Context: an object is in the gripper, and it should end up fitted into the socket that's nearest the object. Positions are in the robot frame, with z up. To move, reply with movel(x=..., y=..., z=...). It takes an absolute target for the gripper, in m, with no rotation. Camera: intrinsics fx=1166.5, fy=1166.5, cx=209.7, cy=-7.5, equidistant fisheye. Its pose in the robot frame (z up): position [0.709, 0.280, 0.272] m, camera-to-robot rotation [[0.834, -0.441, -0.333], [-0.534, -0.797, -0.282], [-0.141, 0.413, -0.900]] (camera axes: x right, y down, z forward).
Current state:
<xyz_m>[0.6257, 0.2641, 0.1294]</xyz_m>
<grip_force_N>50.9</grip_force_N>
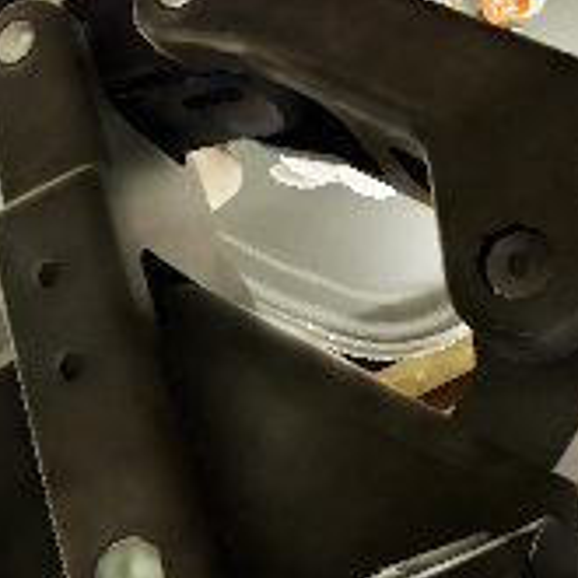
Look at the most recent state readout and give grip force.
50.9 N

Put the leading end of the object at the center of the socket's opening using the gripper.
movel(x=0.6284, y=0.1633, z=0.0945)
